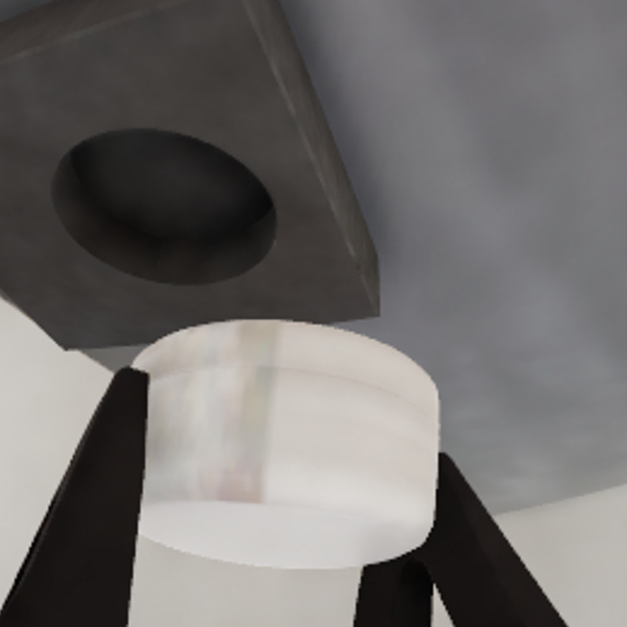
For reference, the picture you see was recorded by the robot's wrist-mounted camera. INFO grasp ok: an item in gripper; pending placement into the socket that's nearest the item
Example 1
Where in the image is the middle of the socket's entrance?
[161, 216]

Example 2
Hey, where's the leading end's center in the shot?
[283, 397]

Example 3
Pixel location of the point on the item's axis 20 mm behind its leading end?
[269, 538]

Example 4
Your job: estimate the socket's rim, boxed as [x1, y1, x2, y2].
[52, 128, 276, 285]

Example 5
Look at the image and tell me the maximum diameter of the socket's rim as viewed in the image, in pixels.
231 px

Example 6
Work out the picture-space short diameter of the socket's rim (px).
149 px

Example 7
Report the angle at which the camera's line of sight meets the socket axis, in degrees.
50.3°

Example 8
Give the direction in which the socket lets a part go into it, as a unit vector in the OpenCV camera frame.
[0.09, -0.70, 0.71]

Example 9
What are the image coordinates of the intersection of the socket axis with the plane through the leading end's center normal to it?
[116, 403]

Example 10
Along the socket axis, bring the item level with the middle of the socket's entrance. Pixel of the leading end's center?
[298, 195]

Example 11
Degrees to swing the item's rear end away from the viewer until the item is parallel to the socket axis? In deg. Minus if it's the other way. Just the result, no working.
0.0

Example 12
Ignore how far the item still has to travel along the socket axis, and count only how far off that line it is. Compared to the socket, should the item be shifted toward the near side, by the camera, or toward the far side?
Toward the far side, 11.7 mm.

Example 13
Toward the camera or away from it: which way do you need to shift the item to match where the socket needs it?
Away
